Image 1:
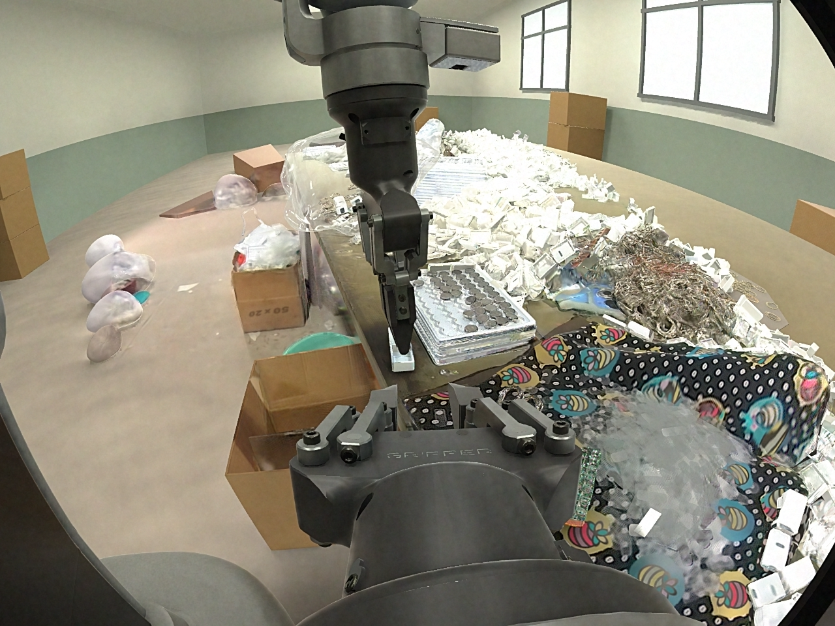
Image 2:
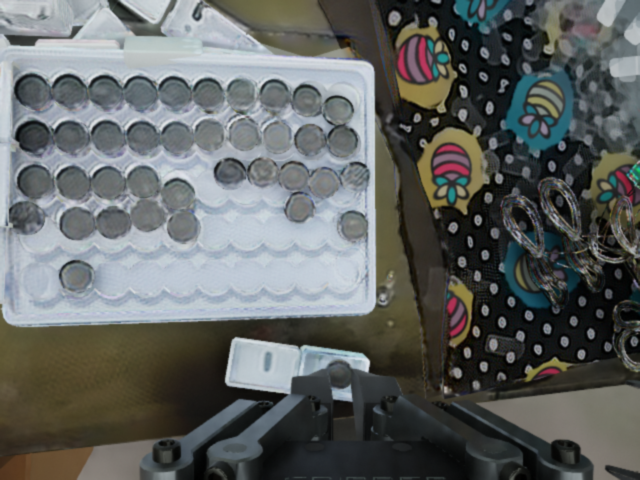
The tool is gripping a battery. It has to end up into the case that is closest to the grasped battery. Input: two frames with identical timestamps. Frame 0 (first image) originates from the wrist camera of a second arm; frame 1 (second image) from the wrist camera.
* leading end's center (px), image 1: (404, 350)
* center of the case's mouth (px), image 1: (401, 352)
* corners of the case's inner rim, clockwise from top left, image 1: (391, 344), (409, 343), (412, 361), (393, 362)
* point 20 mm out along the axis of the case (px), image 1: (401, 332)
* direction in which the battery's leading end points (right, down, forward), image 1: [0.11, 0.91, 0.39]
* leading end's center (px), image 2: (338, 372)
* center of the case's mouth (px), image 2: (333, 376)
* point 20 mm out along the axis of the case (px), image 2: (343, 390)
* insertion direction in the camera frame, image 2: [-0.16, -0.02, 0.99]
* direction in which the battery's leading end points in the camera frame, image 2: [-0.02, -0.09, 1.00]
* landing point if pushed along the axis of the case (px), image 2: (337, 371)
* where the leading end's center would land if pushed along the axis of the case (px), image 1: (404, 353)

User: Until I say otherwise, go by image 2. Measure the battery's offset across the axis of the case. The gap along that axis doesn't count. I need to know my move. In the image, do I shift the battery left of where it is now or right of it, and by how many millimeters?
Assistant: Left of it, 1.5 mm

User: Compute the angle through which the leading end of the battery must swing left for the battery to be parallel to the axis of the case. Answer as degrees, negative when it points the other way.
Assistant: +8.3

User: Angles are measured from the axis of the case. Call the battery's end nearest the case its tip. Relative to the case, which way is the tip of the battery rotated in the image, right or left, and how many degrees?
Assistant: Right, 8.3 degrees

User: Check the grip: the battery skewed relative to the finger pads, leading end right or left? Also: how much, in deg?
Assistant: Hard to tell from this view: somewhere between 8.0° left and 22.0° right. I'd look again from closer, or from another side.

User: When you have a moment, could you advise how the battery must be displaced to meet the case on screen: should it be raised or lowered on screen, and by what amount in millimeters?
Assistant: Lowered, 2.0 mm

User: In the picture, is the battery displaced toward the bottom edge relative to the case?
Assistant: No

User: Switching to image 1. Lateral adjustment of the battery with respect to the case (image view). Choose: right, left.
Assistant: Left

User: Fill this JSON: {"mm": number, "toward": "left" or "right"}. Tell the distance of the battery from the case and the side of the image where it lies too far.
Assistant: {"mm": 2.3, "toward": "right"}
